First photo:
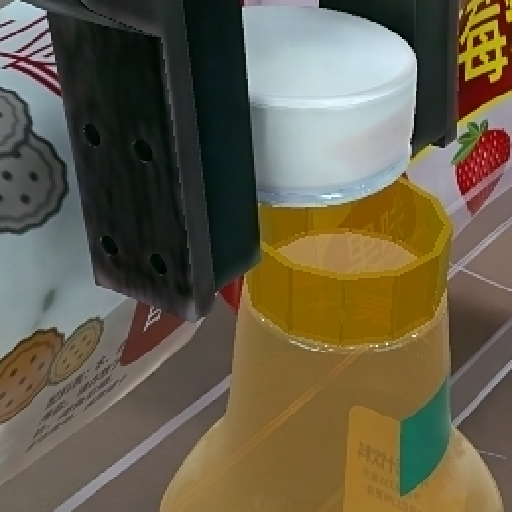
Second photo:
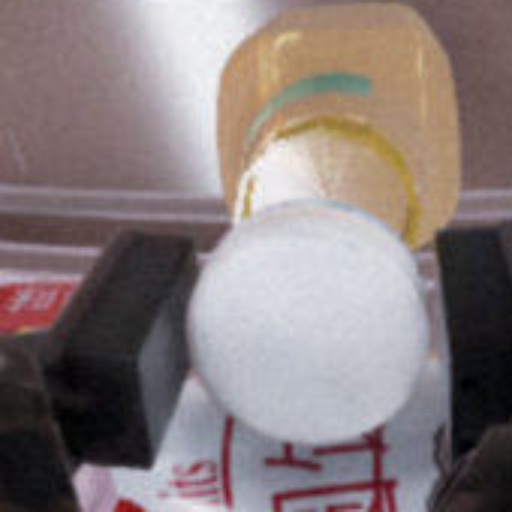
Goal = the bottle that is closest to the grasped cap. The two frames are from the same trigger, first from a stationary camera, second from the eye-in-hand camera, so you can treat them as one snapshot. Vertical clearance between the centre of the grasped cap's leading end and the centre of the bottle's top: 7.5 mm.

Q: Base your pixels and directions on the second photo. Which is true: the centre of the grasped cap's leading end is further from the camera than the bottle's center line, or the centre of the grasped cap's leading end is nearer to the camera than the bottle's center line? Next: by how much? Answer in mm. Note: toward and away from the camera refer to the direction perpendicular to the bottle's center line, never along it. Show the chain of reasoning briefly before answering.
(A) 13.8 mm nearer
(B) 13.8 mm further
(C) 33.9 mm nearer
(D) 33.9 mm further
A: The second photo: leading end at (313, 305), bottle at (326, 218)
The first photo: leading end at (290, 145), bottle at (349, 219)
Let g be the gap along the axis, d the offset away from the second photo's camera, and s the offset to the right in the second photo
s ≈ 0.3 mm
In the second photo it looks 15.4 mm out along the axis: 0.28 g + 0.96 d = 15.4
In the first photo it looks 11.4 mm out along the axis: 0.85 g + 0.37 d - 0.38 s = 11.4
Solving: g = 7.5 mm, d = 13.8 mm
Final answer: B
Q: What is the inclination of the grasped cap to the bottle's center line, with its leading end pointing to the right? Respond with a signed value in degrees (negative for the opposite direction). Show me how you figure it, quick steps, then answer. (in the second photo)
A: Leading end at (313, 305)
10 mm back along its center line: (309, 326)
If it were straight, that would be at (310, 327)
The difference has a component of 1.0 px to the left
At about 6.21 px/mm, that's 1.0 / 6.21 = 0.2 mm
Its back end leans asin(0.2 / 10) = 1° that way, so its leading end points to the right
Final answer: +1
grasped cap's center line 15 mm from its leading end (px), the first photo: (293, 59)
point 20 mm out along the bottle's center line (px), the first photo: (355, 105)
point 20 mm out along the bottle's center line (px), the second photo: (320, 253)
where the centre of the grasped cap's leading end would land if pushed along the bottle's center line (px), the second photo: (316, 290)
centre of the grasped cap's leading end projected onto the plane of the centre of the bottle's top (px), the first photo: (290, 185)
